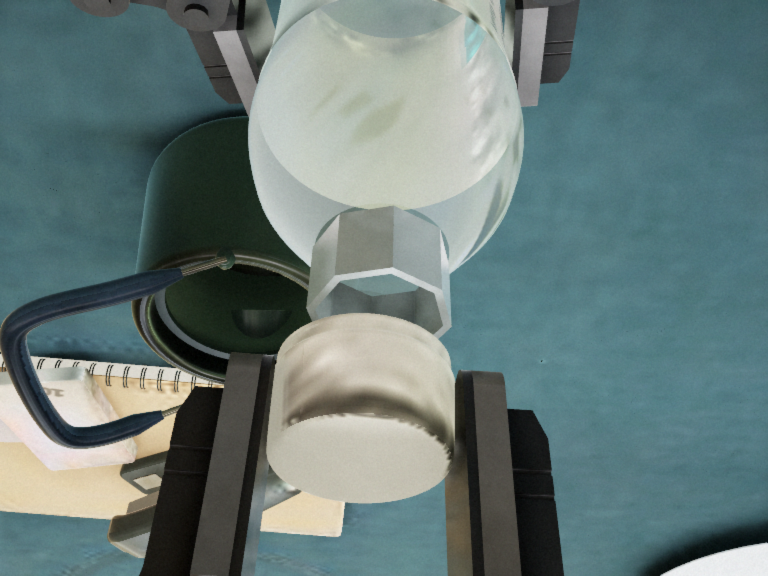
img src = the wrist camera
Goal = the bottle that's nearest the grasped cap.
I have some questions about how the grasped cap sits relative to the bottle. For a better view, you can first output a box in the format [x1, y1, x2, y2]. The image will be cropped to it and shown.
[220, 216, 580, 576]
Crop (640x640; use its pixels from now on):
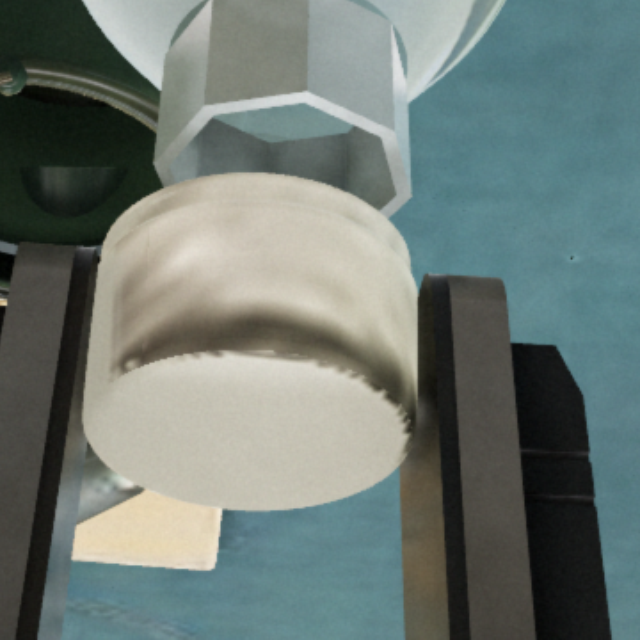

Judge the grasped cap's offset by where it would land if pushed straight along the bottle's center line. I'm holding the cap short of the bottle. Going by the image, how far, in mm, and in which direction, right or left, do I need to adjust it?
2.3 mm, right

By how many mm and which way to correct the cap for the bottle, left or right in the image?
2.3 mm right

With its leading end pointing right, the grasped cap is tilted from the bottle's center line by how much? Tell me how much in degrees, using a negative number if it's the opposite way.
0

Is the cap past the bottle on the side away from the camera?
Yes

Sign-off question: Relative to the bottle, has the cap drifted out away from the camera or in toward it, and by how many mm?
Out away from the camera, 4.0 mm
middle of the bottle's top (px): [283, 181]
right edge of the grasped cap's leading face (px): [410, 271]
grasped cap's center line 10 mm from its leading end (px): [252, 354]
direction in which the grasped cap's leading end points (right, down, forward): [0.02, -0.77, 0.64]
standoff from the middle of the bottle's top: 7.5 mm
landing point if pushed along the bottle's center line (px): [259, 206]
